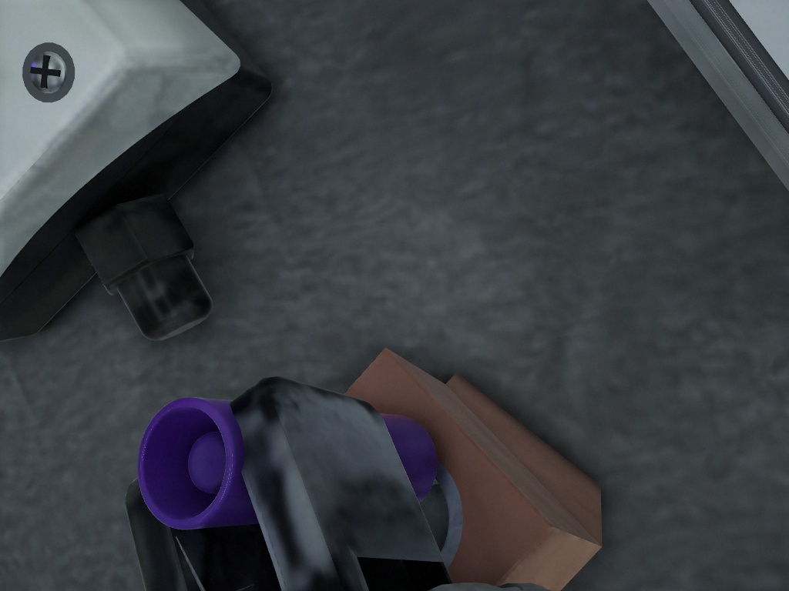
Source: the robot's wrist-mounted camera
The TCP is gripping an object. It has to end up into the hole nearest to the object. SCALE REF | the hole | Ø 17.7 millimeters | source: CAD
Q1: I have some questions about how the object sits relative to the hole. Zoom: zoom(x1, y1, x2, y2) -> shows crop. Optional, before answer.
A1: zoom(150, 151, 590, 591)
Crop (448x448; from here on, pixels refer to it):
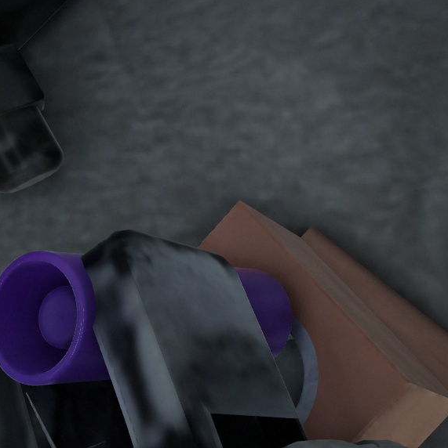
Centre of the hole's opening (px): (249,377)
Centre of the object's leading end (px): (249,317)
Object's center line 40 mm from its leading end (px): (63,317)
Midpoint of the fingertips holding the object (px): (106,303)
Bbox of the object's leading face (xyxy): [208, 269, 292, 367]
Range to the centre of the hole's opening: 13.3 cm
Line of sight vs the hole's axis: 30°
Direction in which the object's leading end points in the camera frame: [0.50, 0.16, 0.85]
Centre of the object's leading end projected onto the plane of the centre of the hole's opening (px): (257,320)
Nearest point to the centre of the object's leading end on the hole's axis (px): (241,375)
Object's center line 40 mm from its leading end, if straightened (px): (75,247)
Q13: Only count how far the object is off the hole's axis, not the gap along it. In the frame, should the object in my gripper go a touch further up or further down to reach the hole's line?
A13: down
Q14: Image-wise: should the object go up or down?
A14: Down
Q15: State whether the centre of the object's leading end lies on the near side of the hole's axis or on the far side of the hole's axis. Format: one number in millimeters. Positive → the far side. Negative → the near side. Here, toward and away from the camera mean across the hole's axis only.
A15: 1.7
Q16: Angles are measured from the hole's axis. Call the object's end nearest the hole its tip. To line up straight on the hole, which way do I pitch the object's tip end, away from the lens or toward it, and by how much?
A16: Toward the lens, 2°
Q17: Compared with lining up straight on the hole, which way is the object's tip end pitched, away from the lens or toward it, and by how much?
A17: Away from the lens, 2°
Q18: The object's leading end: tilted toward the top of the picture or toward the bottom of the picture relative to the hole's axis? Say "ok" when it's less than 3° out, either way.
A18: Up
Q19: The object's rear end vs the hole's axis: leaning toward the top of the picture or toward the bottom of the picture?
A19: Down
